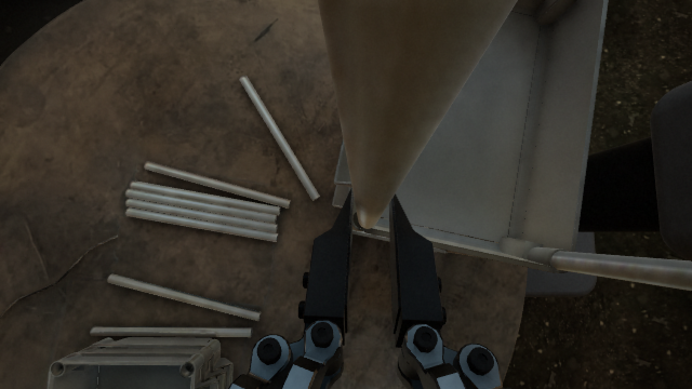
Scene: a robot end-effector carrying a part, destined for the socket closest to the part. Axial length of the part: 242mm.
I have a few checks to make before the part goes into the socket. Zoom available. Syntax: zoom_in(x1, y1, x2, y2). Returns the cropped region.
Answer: zoom_in(320, 150, 430, 260)
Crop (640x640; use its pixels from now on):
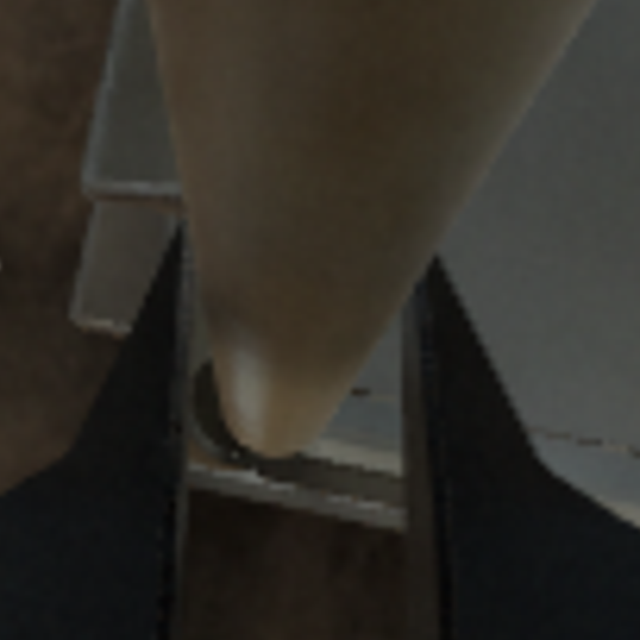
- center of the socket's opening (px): (249, 397)
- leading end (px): (276, 399)
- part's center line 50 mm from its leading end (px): (283, 363)
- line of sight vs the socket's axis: 6 deg
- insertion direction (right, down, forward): [-0.05, 0.11, 0.99]
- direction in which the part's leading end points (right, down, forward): [0.05, 0.14, 0.99]
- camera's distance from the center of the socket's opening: 25.9 cm
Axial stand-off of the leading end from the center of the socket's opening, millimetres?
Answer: Hard to tell when looking along the axis: probably 0 to 7 mm. A look from the side would settle it.
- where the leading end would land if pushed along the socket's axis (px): (275, 400)
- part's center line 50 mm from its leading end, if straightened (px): (329, 380)
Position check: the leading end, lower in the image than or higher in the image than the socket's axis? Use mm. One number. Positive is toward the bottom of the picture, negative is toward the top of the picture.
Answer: 0.4
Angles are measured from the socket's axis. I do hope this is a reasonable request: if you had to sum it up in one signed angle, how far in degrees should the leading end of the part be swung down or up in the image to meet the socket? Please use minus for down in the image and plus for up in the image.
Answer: +2°
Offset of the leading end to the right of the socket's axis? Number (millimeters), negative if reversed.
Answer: 3.3
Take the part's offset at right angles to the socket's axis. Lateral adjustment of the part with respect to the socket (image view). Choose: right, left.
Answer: Left
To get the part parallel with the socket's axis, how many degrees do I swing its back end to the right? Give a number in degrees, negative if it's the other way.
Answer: 5
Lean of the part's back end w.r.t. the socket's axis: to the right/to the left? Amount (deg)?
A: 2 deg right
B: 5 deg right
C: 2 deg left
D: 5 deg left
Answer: D
